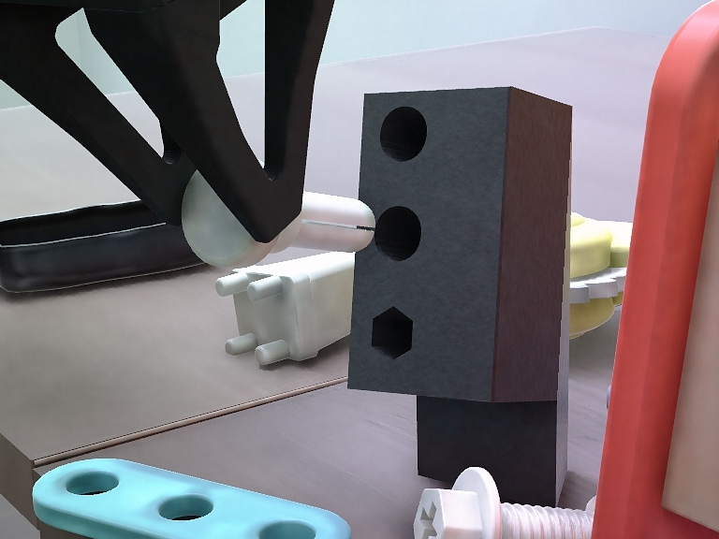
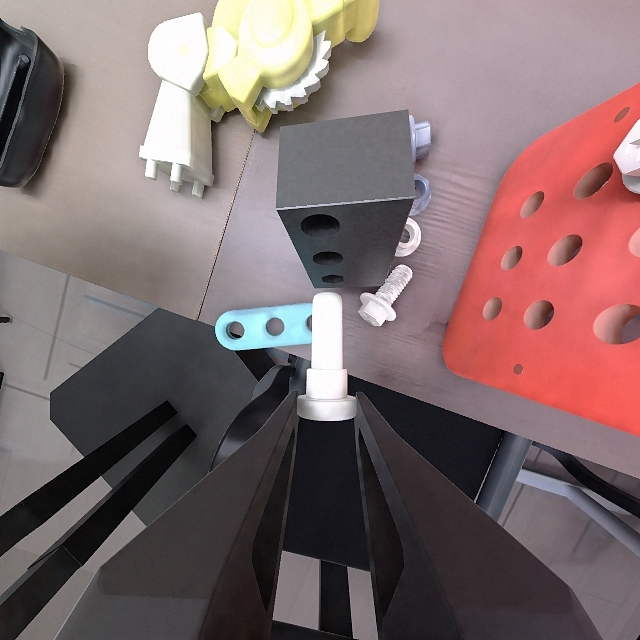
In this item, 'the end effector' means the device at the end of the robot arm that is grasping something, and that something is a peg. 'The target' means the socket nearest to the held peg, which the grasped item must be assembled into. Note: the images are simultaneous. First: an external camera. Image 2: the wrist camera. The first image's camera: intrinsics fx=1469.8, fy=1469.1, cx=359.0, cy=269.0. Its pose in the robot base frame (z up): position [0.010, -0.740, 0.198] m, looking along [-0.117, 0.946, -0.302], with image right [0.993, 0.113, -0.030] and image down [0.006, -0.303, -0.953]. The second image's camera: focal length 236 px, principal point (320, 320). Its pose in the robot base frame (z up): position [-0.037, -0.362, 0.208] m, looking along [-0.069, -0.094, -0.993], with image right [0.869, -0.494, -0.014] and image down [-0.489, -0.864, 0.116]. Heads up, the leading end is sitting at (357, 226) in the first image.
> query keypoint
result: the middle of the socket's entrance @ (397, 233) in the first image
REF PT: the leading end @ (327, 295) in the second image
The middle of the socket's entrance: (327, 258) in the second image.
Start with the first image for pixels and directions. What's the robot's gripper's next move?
It's lined up and straight, so guide it straight in.

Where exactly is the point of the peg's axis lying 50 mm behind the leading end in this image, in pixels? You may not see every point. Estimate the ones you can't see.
(236, 211)

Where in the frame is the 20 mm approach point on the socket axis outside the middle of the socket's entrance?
(356, 227)

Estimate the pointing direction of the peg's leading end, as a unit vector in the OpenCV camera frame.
[0.58, 0.05, 0.81]

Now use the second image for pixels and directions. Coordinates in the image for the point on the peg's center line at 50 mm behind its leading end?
(326, 401)

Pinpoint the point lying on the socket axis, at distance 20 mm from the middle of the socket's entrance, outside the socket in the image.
(327, 296)

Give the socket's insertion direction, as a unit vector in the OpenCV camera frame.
[0.01, -0.98, 0.21]

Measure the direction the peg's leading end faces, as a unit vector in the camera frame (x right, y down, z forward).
[0.01, -0.98, 0.19]

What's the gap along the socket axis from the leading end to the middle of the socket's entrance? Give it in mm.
20 mm

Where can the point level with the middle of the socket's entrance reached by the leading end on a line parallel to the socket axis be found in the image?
(327, 258)

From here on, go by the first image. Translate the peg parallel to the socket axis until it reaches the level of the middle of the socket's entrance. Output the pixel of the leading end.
(397, 232)
